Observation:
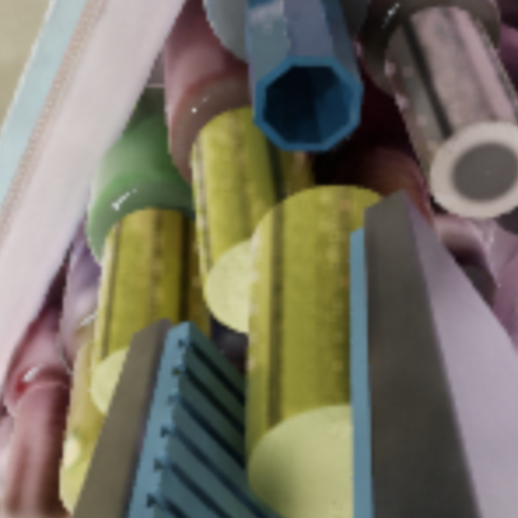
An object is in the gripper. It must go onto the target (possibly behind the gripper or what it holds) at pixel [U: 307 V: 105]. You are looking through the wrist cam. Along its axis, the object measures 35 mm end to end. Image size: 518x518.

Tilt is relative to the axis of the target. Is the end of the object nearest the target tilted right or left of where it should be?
right
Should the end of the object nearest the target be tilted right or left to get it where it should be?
left
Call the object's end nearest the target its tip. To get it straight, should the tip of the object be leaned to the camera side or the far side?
Lean it 3° to the far side.
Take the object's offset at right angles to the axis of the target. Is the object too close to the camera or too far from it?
Too far
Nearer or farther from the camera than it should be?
farther
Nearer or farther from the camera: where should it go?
nearer
